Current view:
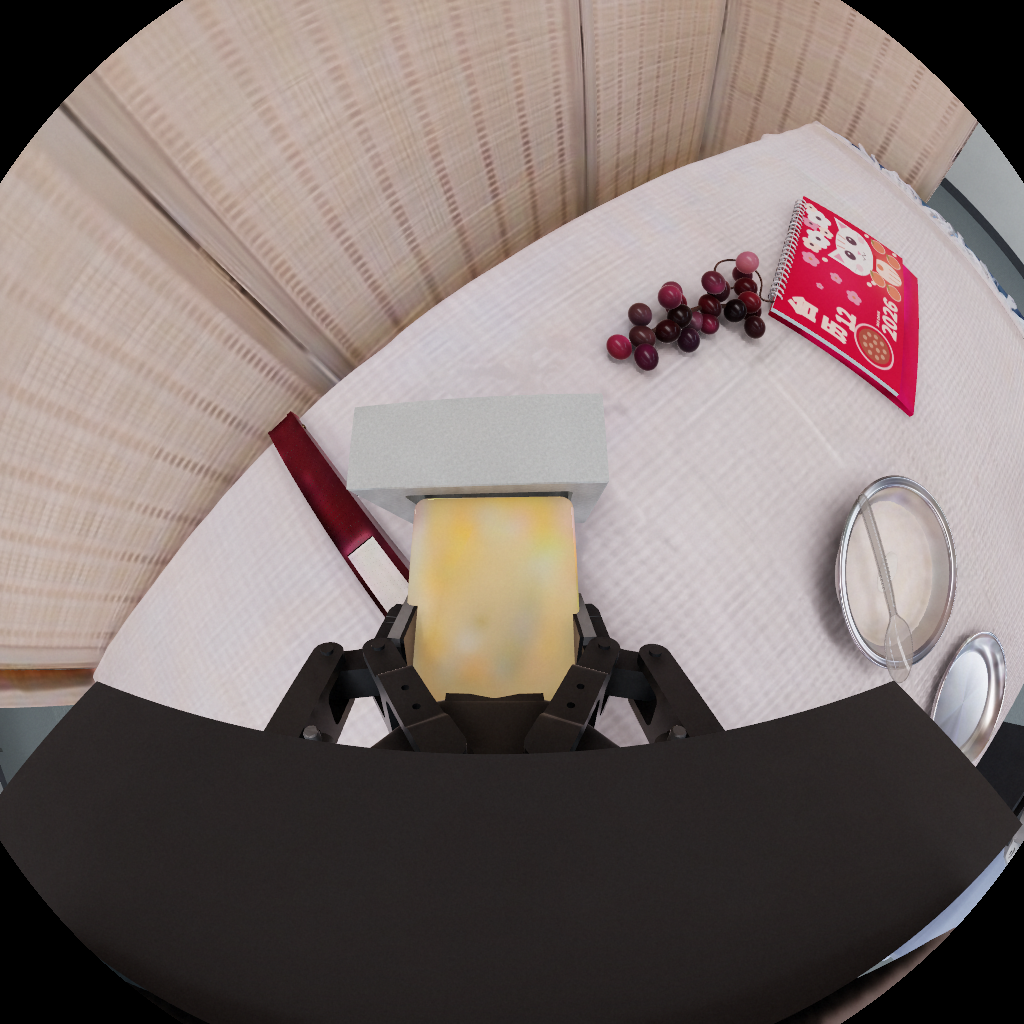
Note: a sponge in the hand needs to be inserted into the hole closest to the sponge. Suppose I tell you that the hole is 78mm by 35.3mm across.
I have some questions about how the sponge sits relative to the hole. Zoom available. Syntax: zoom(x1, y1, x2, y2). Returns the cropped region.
zoom(320, 410, 640, 730)
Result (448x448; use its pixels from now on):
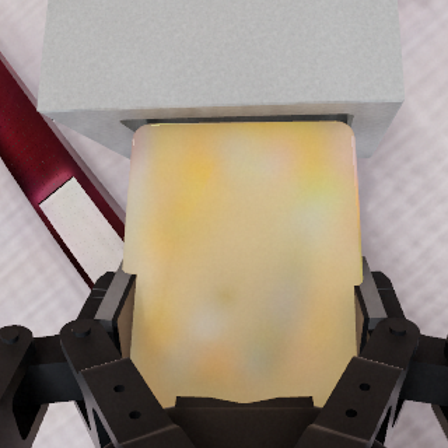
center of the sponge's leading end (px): (244, 138)
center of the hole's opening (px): (239, 127)
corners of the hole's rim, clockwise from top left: (116, 120), (354, 113), (348, 135), (145, 139)
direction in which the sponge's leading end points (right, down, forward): [0.00, -0.92, 0.39]
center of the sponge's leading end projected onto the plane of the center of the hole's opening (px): (244, 128)
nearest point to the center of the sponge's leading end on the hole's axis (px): (239, 138)
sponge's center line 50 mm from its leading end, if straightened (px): (245, 282)

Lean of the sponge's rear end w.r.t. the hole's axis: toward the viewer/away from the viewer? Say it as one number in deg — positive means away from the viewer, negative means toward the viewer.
-12

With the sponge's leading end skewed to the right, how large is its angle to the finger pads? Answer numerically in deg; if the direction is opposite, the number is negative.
0

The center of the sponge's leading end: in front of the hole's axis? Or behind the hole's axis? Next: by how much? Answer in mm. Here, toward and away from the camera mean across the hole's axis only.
Can't tell exactly from this view: somewhere between 5 mm in front and 5 mm behind. I'd look again from closer, or from another side.

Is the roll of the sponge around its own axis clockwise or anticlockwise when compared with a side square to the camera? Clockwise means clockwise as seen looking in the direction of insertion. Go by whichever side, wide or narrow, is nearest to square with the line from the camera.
anticlockwise

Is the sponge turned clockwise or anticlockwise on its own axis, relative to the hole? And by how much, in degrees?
clockwise, 3 degrees

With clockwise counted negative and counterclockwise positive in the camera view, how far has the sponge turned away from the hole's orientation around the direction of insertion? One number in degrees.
-3°
